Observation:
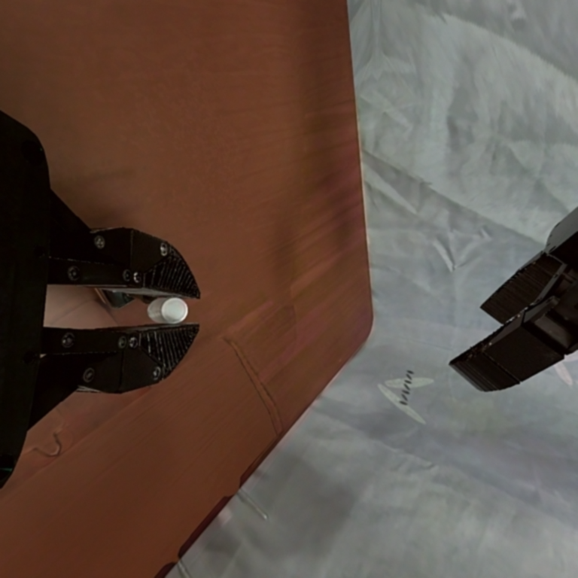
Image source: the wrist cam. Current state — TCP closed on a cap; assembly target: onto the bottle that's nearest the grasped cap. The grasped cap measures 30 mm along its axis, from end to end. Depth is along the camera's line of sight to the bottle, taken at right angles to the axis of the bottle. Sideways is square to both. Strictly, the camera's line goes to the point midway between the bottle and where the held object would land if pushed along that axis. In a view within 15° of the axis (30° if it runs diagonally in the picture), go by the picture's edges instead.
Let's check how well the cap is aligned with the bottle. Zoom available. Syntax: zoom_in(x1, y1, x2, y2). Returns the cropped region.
zoom_in(110, 250, 210, 350)
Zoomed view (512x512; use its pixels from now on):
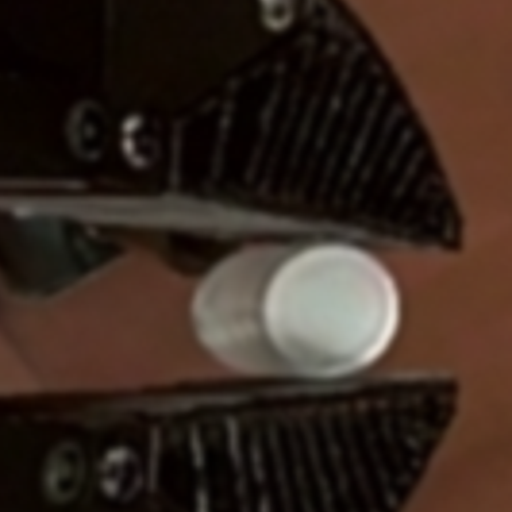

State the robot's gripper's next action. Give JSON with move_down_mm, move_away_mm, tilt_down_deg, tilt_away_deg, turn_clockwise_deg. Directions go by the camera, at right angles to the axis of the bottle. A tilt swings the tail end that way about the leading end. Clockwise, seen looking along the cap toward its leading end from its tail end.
{"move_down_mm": -5.5, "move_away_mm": -4.3, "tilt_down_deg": 7, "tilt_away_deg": 16, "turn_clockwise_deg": 0}

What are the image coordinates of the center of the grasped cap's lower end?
(260, 310)

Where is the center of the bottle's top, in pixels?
(201, 235)

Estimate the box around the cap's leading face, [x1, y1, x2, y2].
[194, 249, 324, 372]

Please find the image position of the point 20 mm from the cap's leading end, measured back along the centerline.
(305, 309)

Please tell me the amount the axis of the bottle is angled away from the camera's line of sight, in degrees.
26

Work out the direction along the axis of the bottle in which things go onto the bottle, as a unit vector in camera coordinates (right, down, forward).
[-0.74, -0.18, 0.65]

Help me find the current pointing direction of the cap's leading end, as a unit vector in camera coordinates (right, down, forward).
[-0.61, 0.06, 0.79]

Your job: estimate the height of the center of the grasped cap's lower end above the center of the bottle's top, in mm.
15.8

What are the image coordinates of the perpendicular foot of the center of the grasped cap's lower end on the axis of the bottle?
(254, 259)

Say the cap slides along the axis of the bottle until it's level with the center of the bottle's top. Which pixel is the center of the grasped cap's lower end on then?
(207, 284)

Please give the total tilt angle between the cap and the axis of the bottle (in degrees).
18
